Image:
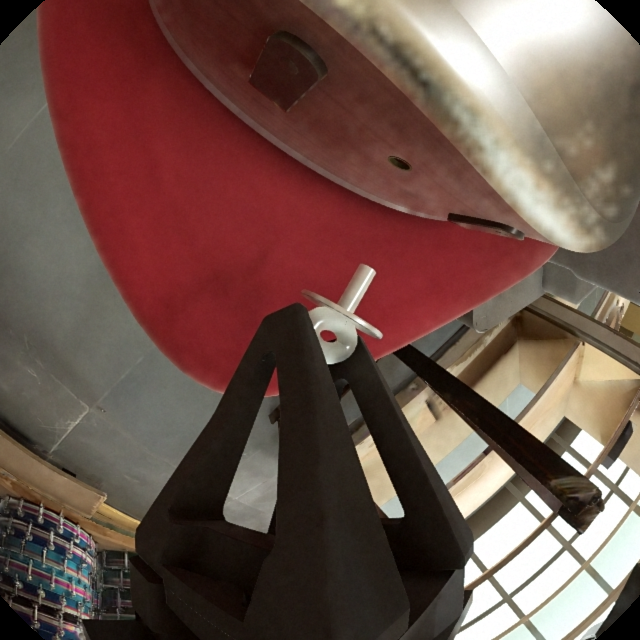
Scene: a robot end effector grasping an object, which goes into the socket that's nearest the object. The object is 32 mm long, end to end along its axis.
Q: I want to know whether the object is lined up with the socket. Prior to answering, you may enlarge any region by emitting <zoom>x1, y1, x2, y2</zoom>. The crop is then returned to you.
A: <zoom>210, 100, 520, 410</zoom>
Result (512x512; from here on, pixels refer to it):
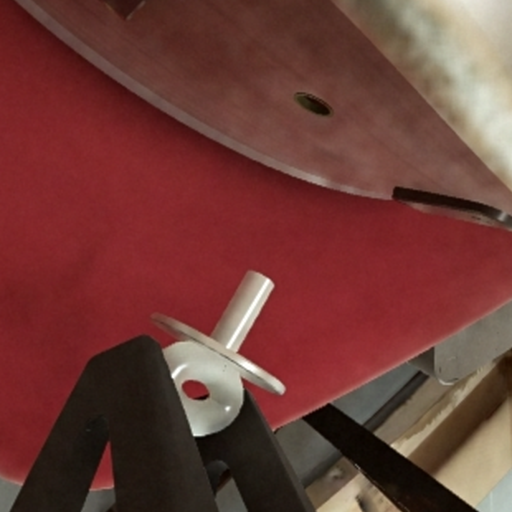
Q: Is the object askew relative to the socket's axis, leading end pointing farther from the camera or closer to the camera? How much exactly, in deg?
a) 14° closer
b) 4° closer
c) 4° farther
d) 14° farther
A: d
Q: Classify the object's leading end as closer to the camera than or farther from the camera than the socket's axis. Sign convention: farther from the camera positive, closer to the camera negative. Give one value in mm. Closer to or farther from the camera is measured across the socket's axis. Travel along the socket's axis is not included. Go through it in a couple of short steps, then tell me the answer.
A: Leading end at (260, 278), socket at (313, 106)
Gap along the axis ≈ 33.0 mm
Pushed straight in, it lands at (336, 123)
Its miss has a component of 5.4 px farther from the camera
Scale that way ≈ 1.85 px/mm
Offset = 5.4 / 1.85 = 2.9 mm
Answer: 2.9
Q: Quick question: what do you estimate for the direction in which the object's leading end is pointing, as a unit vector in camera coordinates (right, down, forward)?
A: [0.50, -0.87, 0.01]
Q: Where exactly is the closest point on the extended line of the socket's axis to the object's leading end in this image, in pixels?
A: (234, 265)
